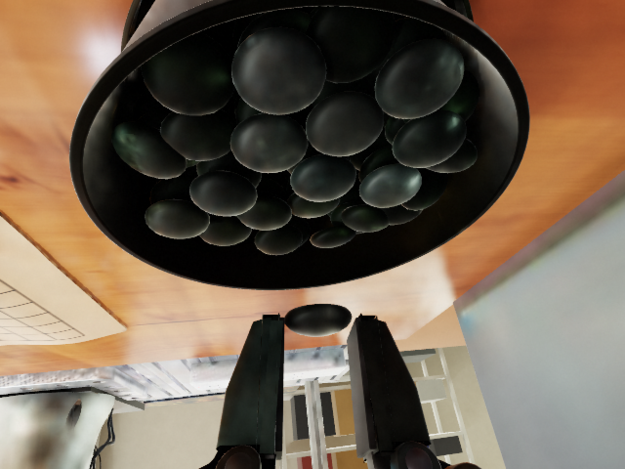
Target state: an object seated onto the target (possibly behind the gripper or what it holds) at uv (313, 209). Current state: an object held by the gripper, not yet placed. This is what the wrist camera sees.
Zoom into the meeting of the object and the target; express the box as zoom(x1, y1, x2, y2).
zoom(220, 160, 420, 360)
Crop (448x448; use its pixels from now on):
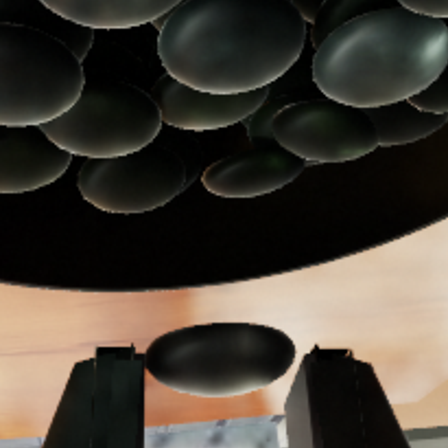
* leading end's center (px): (219, 343)
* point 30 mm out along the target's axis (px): (232, 277)
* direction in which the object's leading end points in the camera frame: [-0.05, -0.87, 0.50]
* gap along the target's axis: 40.4 mm
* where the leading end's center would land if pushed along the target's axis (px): (189, 105)
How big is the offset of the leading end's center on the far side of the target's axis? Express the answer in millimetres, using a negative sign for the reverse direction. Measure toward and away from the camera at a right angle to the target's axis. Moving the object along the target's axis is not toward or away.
-2.2
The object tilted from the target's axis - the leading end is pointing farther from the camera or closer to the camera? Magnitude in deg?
closer, 0.1°
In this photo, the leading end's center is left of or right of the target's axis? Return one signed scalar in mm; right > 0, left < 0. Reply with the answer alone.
-3.0
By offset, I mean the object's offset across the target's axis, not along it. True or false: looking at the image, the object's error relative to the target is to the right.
False
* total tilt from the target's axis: 3.6°
